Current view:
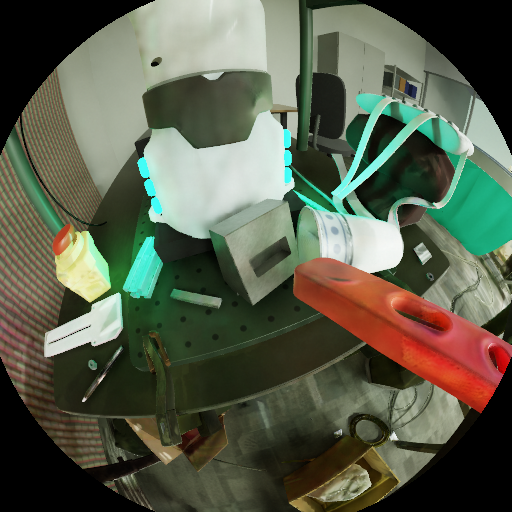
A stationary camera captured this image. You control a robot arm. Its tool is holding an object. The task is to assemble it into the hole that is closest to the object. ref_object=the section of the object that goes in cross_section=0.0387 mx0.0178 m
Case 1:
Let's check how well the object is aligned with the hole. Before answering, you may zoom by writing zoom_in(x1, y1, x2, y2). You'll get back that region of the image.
zoom_in(200, 110, 510, 420)
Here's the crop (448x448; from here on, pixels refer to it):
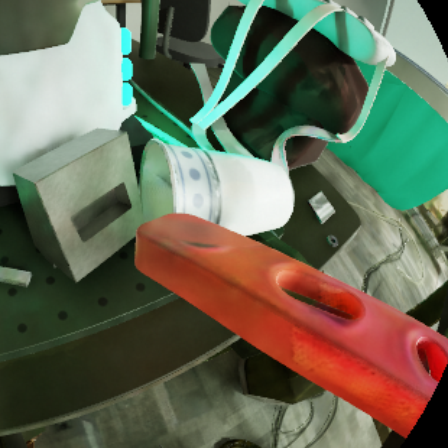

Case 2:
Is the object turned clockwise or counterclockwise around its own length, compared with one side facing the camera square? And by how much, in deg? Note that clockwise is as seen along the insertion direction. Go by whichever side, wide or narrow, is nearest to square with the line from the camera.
Counterclockwise, 33°

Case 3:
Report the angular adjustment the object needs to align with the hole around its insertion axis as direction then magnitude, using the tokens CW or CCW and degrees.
CCW 19

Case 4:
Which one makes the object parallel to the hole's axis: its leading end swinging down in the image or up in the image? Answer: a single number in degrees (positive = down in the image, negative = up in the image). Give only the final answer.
1
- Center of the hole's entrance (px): (104, 211)
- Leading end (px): (153, 234)
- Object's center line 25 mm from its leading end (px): (199, 257)
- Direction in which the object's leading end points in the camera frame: [-0.58, -0.33, 0.75]
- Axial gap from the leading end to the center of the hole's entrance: 34.9 mm
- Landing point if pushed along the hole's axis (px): (104, 210)
